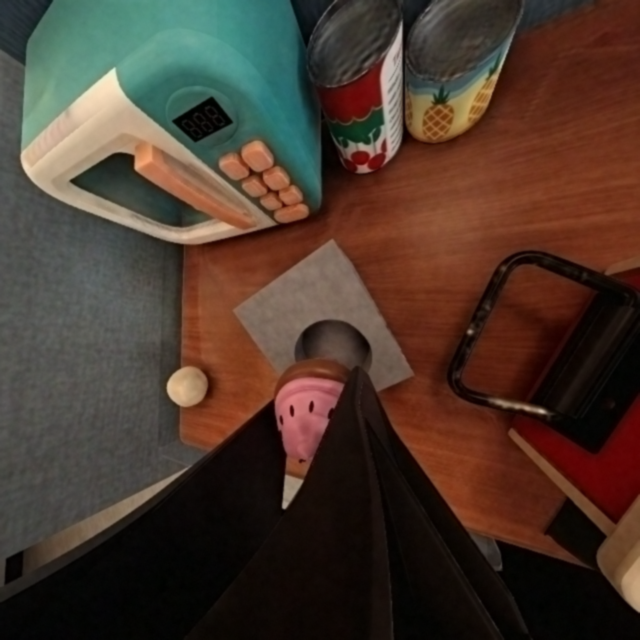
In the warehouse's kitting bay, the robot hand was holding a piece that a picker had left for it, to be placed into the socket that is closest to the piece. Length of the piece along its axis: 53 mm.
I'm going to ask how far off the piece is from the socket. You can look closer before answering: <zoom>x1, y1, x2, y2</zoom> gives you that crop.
<zoom>210, 280, 420, 490</zoom>
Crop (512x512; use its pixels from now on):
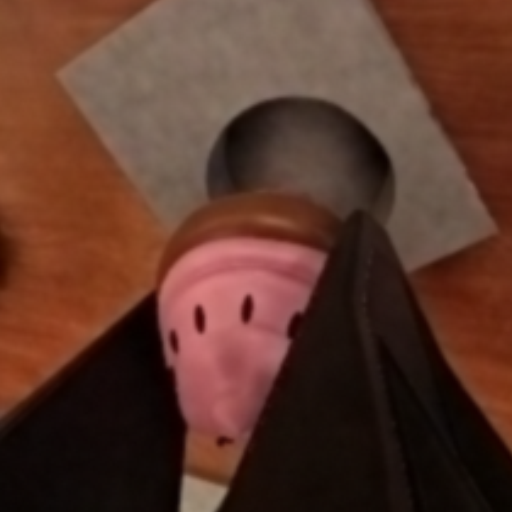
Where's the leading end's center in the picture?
[287, 229]
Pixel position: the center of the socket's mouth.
[297, 188]
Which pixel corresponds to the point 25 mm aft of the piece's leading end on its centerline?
[270, 303]
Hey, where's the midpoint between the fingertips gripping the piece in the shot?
[261, 260]
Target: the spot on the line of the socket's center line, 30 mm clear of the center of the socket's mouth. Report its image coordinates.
[284, 244]
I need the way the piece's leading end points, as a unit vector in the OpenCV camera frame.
[0.18, -0.39, 0.90]
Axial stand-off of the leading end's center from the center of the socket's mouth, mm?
13 mm
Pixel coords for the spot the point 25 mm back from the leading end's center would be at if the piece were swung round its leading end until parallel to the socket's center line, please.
[273, 288]
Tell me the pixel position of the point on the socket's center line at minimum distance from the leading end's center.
[292, 210]
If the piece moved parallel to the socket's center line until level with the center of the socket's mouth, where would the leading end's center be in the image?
[293, 206]
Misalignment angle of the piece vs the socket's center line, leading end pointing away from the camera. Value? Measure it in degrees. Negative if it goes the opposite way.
-9
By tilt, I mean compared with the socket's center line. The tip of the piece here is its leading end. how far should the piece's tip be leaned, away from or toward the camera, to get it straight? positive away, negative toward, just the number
+9°
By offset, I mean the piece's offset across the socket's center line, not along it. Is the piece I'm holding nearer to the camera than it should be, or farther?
It's farther than it should be.
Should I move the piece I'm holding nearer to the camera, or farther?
I should move it nearer.
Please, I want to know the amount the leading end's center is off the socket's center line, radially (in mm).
6
